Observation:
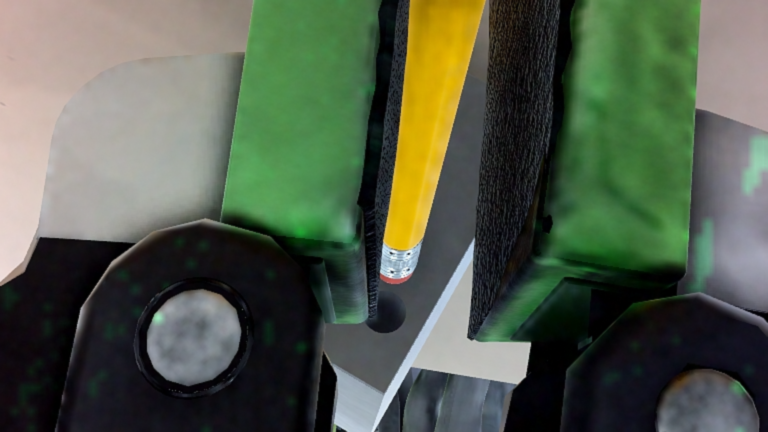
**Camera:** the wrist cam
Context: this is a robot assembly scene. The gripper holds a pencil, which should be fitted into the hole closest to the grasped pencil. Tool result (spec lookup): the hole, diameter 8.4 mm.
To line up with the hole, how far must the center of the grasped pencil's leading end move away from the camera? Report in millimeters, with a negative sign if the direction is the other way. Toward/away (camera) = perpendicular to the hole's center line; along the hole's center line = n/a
-2.0
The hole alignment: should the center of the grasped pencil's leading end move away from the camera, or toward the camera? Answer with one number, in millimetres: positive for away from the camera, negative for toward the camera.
-2.0
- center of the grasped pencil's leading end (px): (394, 267)
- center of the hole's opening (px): (383, 311)
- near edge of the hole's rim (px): (378, 332)
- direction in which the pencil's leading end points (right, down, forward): [-0.06, 0.41, 0.91]
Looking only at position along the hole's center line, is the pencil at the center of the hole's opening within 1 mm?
no
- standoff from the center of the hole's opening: 18.5 mm
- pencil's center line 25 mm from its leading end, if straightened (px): (409, 206)
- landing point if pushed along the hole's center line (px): (385, 301)
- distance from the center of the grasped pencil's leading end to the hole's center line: 2.0 mm
